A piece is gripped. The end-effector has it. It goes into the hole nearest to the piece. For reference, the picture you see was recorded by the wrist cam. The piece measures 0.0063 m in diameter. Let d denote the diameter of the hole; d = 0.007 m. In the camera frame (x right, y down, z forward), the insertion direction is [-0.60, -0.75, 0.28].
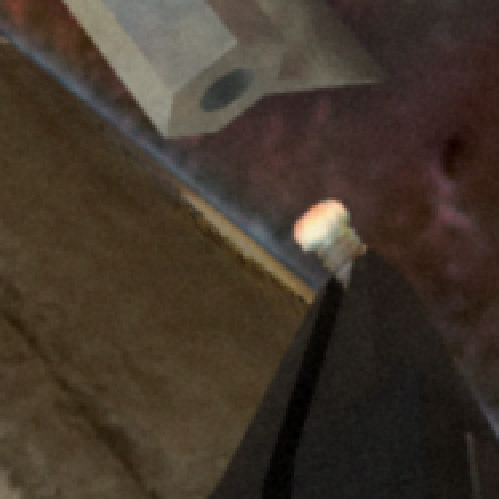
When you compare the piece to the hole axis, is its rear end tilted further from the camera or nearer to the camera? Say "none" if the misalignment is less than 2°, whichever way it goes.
further

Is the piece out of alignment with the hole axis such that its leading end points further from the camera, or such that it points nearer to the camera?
nearer

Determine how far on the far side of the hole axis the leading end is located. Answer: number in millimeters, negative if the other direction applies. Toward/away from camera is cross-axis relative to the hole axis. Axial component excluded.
+2.8

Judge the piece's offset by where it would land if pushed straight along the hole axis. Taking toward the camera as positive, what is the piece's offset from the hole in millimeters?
-2.8 mm

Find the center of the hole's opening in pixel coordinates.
(226, 90)

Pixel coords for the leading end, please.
(310, 211)

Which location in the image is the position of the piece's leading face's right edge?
(333, 194)

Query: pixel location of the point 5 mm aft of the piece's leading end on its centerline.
(338, 247)

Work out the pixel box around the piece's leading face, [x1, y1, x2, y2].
[287, 193, 333, 230]

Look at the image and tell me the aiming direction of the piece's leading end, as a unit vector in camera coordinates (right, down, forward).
[-0.62, -0.77, 0.17]

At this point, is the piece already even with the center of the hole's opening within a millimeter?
no

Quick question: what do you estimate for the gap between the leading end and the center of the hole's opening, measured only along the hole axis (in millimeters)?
16.5 mm

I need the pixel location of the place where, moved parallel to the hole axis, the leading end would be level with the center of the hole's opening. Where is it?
(227, 103)

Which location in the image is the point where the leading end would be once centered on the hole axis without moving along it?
(312, 201)

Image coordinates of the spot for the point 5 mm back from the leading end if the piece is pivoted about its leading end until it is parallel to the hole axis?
(337, 246)
